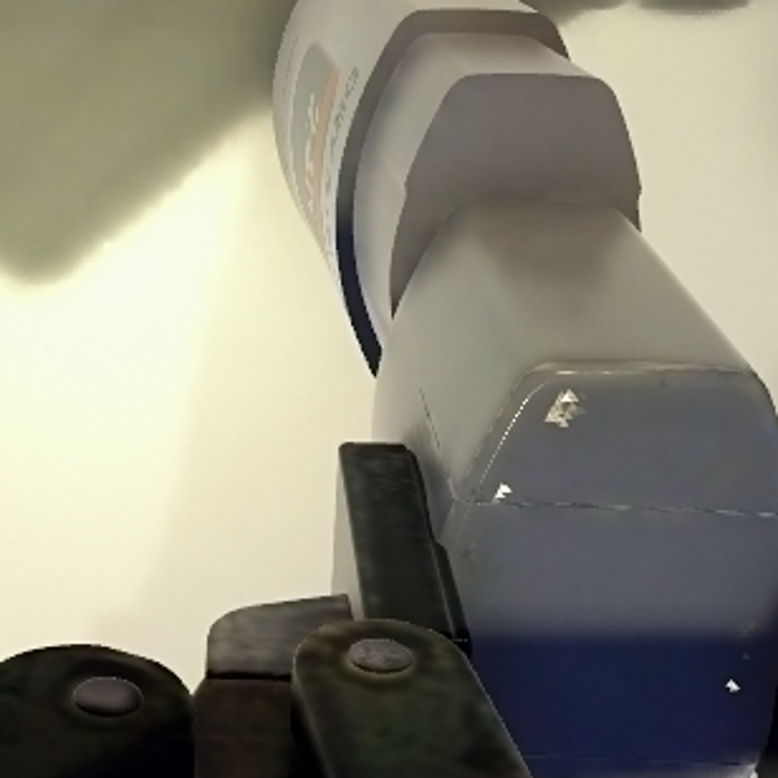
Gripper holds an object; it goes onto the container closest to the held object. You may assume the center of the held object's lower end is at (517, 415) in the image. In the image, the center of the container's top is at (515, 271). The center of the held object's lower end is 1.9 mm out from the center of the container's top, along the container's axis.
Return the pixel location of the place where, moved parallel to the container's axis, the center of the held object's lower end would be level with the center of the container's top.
(513, 408)
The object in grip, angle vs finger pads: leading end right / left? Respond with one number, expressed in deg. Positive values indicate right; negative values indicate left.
-1
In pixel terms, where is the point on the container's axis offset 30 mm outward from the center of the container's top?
(594, 367)
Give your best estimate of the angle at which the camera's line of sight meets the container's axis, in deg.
20°
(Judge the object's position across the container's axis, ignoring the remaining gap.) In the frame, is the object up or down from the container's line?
It's down from the line in the frame.
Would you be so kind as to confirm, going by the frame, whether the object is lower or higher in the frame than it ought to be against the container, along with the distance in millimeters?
Lower, 15 mm
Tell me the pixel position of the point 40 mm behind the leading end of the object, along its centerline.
(601, 610)
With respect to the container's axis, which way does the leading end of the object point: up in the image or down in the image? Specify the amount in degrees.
Up, 3°
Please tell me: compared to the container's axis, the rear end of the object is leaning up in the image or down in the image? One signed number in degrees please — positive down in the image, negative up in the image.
3
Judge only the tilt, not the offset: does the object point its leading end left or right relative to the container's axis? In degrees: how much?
Right, 3°
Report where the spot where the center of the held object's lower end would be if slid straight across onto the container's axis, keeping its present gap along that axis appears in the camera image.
(519, 276)
